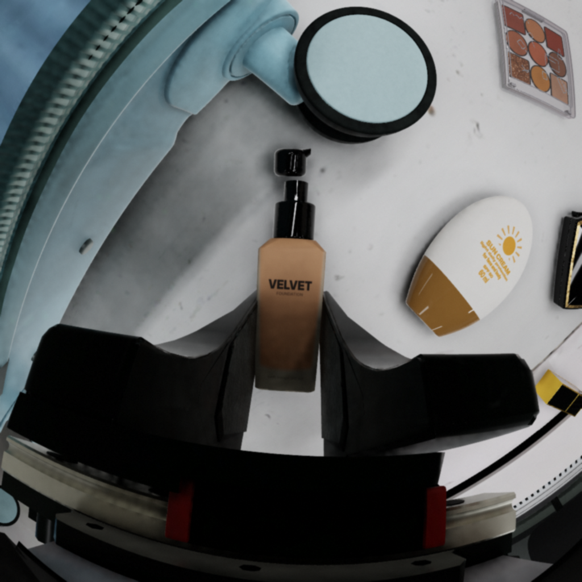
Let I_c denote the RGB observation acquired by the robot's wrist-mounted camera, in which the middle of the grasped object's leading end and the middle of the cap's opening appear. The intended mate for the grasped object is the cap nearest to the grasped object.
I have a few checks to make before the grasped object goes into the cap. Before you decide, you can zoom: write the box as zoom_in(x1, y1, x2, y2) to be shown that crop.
zoom_in(250, 140, 370, 260)
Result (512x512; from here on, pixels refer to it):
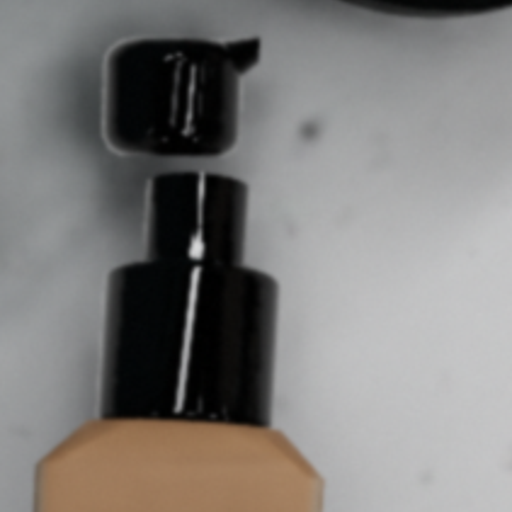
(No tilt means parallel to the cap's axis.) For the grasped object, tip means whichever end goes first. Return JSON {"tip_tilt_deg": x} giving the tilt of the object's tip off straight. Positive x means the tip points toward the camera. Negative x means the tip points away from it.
{"tip_tilt_deg": -16}
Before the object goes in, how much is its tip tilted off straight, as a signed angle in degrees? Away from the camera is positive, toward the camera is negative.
+16°
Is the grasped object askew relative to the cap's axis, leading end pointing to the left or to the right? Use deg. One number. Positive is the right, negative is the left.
2
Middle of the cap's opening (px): x=170, y=155
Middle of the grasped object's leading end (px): x=198, y=185
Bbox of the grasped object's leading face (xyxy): [147, 172, 250, 198]
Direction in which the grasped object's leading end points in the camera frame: [0.05, -0.99, -0.10]
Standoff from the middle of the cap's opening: 3 mm
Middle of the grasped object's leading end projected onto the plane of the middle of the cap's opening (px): x=199, y=156
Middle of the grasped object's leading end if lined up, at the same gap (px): x=169, y=185
